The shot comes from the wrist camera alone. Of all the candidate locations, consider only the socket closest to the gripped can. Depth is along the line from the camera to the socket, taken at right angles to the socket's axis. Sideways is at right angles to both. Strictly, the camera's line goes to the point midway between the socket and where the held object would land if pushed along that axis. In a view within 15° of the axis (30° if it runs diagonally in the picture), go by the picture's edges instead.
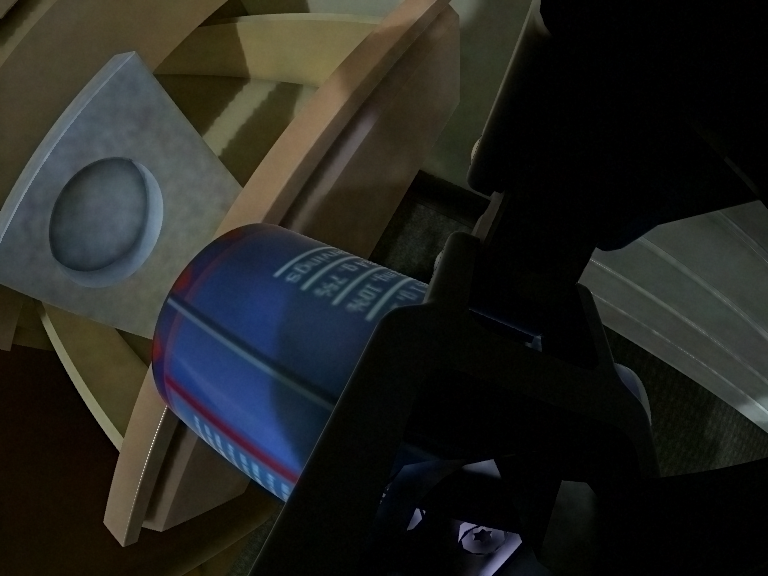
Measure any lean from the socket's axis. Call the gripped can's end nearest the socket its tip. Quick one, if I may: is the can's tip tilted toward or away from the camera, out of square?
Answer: Away
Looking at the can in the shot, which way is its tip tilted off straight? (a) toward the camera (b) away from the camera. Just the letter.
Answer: b
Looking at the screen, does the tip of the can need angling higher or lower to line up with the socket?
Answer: Higher
